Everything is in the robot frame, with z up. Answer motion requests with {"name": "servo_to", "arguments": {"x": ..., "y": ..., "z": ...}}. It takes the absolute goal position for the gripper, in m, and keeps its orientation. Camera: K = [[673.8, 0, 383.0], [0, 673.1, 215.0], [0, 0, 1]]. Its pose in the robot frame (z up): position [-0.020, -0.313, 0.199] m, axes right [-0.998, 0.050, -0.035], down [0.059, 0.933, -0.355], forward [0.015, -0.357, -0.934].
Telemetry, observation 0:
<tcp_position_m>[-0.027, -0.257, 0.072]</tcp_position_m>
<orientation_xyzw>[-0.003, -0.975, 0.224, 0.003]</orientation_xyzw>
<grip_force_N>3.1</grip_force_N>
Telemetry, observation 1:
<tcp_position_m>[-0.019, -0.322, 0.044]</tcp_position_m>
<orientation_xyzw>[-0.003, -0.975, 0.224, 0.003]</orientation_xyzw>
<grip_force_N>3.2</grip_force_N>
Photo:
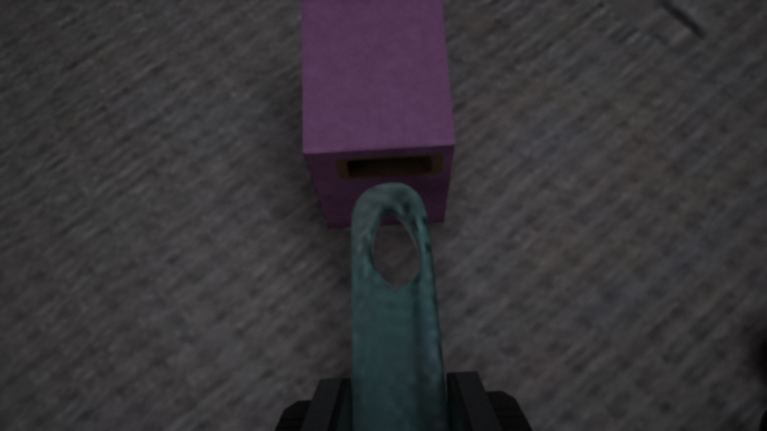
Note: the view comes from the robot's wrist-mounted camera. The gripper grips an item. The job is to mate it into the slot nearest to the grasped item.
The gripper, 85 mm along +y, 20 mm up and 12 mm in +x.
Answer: {"name": "servo_to", "arguments": {"x": -0.007, "y": -0.237, "z": 0.064}}
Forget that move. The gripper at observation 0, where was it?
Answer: [-0.027, -0.257, 0.072]
